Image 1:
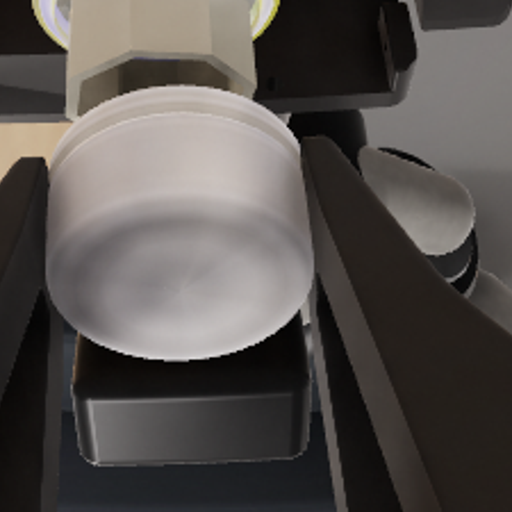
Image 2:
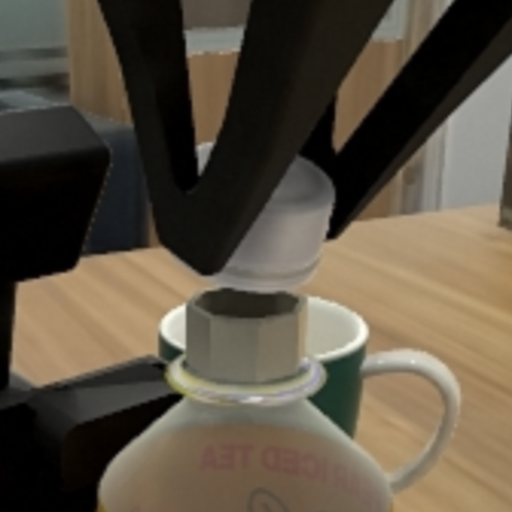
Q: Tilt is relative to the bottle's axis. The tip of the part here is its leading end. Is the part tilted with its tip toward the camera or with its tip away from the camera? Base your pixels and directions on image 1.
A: It's tilted 18° with its tip away from the camera.
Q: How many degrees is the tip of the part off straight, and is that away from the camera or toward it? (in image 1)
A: 18°, away from the camera
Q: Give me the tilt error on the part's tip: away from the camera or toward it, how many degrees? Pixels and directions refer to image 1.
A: Away from the camera, 18°
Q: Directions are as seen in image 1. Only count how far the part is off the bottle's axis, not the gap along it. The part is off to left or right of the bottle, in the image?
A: Right
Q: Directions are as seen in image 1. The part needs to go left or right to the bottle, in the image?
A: Left
